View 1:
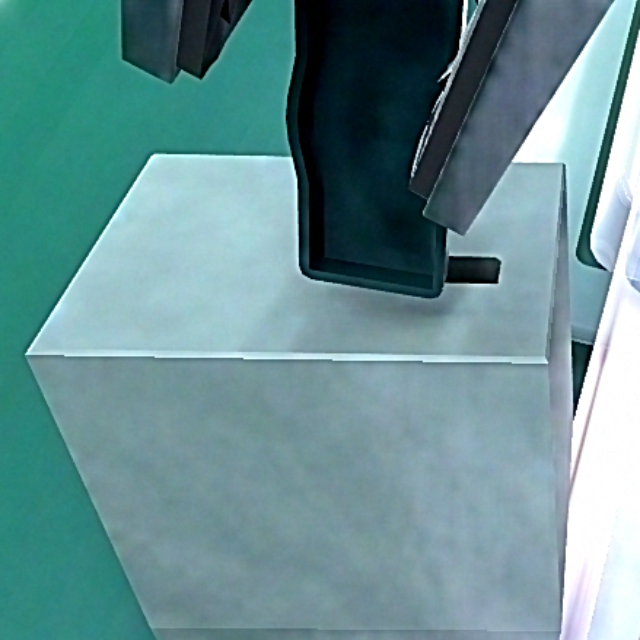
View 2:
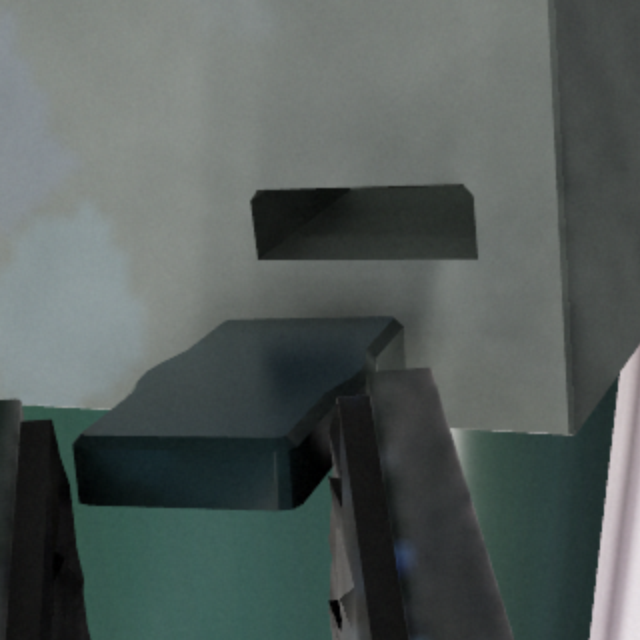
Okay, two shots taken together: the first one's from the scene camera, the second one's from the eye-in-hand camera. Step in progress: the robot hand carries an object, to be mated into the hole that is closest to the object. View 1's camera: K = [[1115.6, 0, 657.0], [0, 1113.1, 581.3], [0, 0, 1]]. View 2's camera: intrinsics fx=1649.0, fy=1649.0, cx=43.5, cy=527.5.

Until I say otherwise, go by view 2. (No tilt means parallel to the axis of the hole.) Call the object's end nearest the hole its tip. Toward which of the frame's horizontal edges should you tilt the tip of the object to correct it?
Toward the top edge
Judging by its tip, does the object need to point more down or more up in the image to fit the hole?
up
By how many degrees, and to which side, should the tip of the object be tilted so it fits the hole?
8° to the right
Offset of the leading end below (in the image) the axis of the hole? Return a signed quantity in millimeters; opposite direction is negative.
9.2
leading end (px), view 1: [374, 280]
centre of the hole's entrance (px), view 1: [420, 268]
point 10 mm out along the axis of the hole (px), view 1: [409, 188]
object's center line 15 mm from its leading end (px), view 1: [379, 142]
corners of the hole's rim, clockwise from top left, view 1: [345, 254], [501, 257], [497, 283], [336, 280]
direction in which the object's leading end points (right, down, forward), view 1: [-0.19, 0.75, 0.63]
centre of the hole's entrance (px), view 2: [360, 223]
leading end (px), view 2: [313, 343]
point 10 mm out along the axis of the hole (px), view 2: [308, 265]
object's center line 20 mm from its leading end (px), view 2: [239, 415]
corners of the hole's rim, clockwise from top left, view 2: [248, 190], [472, 183], [478, 259], [257, 260]
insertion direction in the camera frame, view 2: [0.52, -0.44, 0.73]
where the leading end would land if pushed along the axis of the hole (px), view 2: [331, 327]
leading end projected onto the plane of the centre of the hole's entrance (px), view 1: [380, 309]
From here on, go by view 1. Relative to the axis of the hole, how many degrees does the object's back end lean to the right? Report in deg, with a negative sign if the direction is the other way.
10
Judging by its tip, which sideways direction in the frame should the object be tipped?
Right
